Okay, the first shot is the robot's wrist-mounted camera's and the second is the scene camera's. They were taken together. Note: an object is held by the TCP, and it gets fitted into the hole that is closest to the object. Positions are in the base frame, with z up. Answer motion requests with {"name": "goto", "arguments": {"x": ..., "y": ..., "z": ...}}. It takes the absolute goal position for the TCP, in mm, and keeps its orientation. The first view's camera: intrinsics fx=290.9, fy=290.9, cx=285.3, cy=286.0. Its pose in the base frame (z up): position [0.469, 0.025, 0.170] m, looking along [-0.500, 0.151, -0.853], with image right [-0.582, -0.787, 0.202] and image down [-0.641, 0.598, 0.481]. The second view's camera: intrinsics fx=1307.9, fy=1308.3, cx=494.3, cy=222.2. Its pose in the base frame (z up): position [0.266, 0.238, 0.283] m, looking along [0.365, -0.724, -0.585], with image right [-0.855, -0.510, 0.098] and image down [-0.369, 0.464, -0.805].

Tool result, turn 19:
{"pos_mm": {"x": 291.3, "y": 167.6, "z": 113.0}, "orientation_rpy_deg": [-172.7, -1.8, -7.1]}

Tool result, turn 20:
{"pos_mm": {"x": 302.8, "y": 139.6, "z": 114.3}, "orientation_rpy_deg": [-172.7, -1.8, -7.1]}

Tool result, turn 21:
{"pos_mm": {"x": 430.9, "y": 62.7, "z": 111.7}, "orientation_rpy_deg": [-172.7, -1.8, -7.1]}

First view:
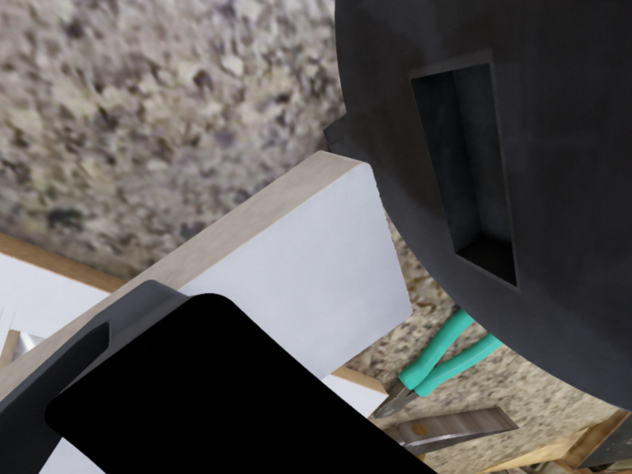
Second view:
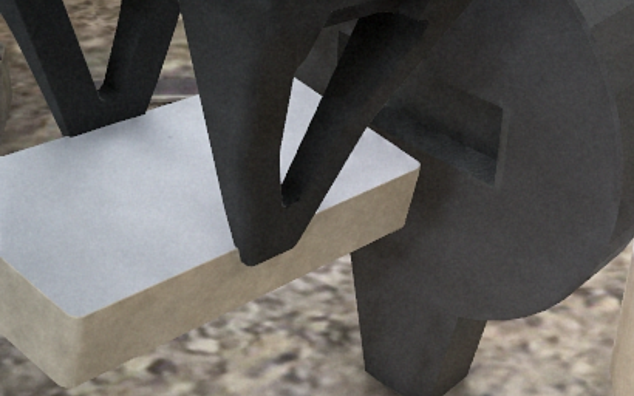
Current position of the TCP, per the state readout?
{"x": 430.9, "y": 62.7, "z": 111.7}
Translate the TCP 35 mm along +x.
{"name": "goto", "arguments": {"x": 465.9, "y": 62.7, "z": 111.7}}
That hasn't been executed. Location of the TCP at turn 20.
{"x": 302.8, "y": 139.6, "z": 114.3}
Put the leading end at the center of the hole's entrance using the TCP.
{"name": "goto", "arguments": {"x": 426.7, "y": 36.9, "z": 112.4}}
